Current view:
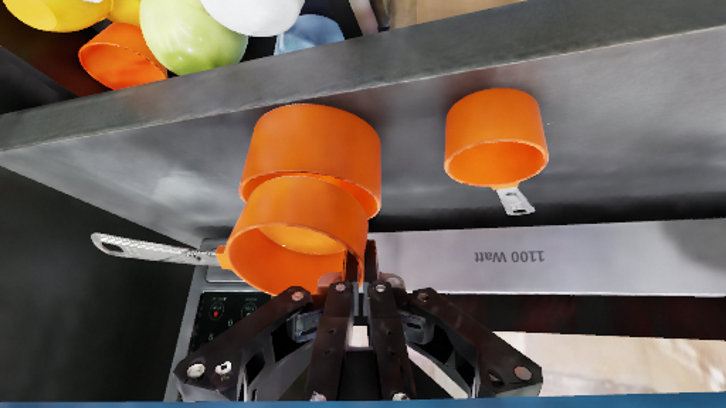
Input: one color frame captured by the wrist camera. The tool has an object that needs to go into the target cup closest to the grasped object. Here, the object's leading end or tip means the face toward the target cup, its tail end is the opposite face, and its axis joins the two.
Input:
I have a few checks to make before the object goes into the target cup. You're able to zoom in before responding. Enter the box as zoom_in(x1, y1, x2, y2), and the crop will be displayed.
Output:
zoom_in(160, 100, 410, 350)
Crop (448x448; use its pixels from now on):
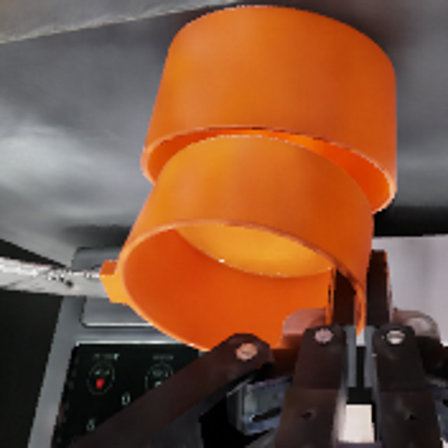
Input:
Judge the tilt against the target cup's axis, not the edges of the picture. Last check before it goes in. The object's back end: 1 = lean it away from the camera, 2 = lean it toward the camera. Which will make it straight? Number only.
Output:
1
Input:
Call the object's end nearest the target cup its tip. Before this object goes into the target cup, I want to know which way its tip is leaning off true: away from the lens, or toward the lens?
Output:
Away from the lens
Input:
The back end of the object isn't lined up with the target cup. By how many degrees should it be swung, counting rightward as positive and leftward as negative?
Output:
+6°
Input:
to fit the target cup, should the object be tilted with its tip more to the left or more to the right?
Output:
left
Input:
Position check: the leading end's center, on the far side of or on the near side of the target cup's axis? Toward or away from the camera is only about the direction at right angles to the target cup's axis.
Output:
Near side
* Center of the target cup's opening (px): (270, 184)
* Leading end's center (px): (265, 211)
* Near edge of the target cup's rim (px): (276, 131)
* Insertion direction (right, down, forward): [0.06, -0.92, 0.38]
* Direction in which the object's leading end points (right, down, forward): [0.10, -0.74, 0.67]
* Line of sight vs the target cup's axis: 68°
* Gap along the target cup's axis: 15.6 mm
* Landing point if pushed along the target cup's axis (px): (271, 167)
